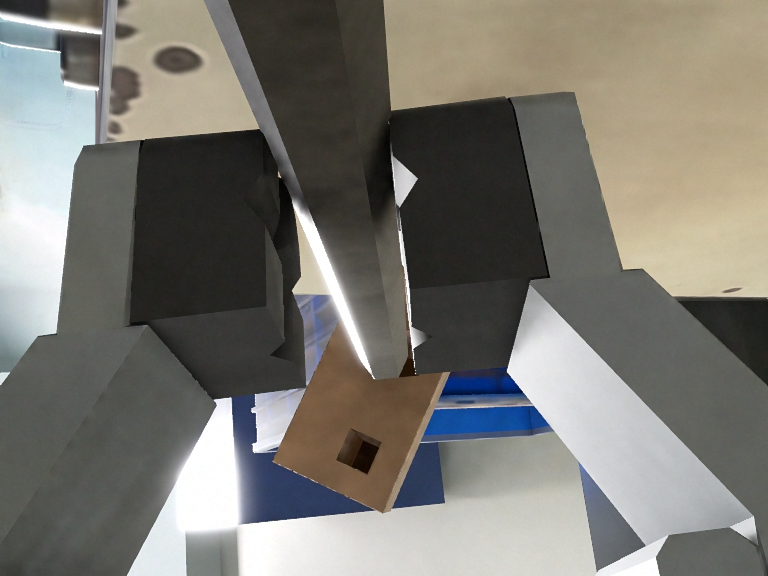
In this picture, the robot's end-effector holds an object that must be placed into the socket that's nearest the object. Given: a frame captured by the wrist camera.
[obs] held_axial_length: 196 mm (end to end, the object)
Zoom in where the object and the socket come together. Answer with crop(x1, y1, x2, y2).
crop(290, 300, 430, 440)
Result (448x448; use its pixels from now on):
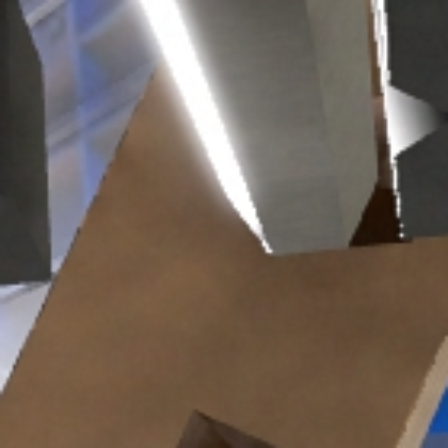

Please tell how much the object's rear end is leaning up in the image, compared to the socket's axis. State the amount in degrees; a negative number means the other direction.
-0.8

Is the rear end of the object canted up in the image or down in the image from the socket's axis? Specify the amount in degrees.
Down, 0.8°

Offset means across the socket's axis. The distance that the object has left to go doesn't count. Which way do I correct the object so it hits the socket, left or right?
right

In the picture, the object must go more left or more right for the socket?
More right

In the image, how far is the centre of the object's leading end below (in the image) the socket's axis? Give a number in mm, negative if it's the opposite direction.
3.5

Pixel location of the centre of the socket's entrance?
(359, 172)

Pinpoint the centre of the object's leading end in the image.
(302, 186)

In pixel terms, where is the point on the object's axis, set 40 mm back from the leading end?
(270, 57)

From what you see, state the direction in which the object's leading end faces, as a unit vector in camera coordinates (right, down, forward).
[0.04, 0.26, 0.97]

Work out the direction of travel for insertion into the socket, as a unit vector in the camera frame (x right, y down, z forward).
[0.05, 0.27, 0.96]

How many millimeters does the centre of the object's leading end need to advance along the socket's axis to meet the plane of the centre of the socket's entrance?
Unclear from nearly end-on: about 1 to 20 mm. A look from the side would settle it.

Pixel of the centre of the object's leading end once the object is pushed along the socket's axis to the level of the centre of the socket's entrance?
(312, 220)

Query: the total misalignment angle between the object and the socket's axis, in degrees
1.0°
